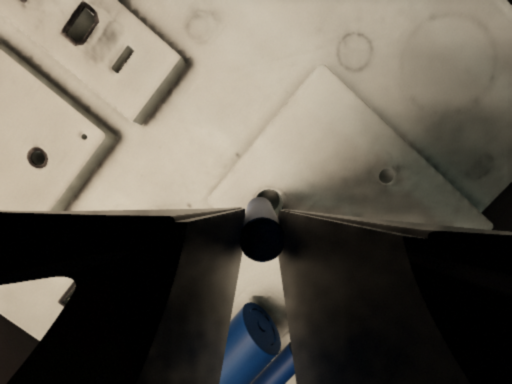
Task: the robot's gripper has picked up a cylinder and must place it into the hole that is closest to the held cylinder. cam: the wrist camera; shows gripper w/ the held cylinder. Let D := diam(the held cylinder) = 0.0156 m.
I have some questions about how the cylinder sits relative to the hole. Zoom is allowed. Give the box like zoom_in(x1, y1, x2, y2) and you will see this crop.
zoom_in(210, 150, 310, 250)
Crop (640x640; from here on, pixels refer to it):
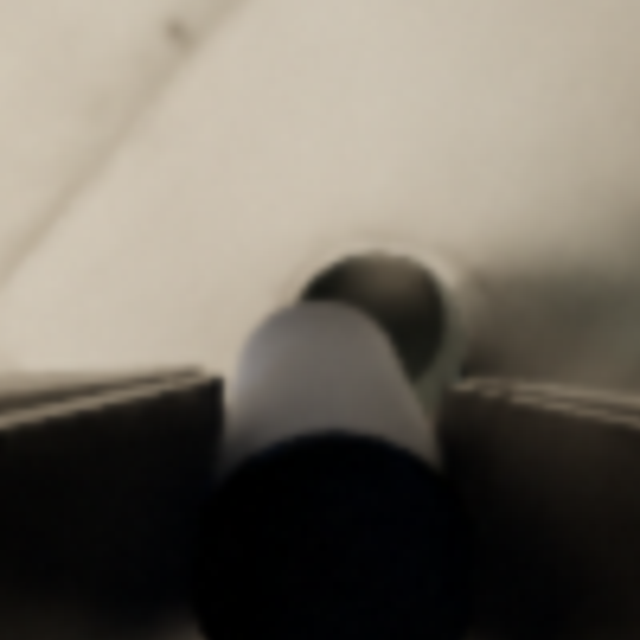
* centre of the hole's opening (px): x=376, y=341
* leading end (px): x=317, y=380
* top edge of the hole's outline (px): x=377, y=252
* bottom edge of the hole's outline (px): x=376, y=430
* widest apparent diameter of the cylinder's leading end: 163 px
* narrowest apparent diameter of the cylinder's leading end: 159 px
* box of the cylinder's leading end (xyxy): [235, 299, 398, 459]
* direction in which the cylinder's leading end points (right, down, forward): [0.00, -0.11, 0.99]
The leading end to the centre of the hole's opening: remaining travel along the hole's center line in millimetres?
Can't tell exactly when looking along the axis: roughly 0 to 8 mm. A side view would settle it.
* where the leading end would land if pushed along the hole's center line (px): x=316, y=377
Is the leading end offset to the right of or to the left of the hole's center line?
left
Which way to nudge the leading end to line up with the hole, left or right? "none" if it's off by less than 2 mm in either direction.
right
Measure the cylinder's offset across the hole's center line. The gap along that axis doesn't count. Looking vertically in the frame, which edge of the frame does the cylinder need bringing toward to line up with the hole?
The top edge
